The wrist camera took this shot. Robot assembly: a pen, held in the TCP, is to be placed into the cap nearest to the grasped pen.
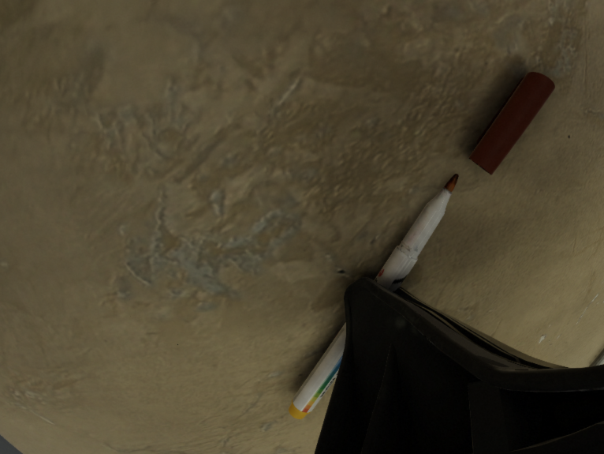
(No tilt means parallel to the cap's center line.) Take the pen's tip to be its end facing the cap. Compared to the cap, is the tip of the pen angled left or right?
Left.

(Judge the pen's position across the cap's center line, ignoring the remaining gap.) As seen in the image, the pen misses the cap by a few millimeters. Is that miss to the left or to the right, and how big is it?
To the left, 5.1 mm
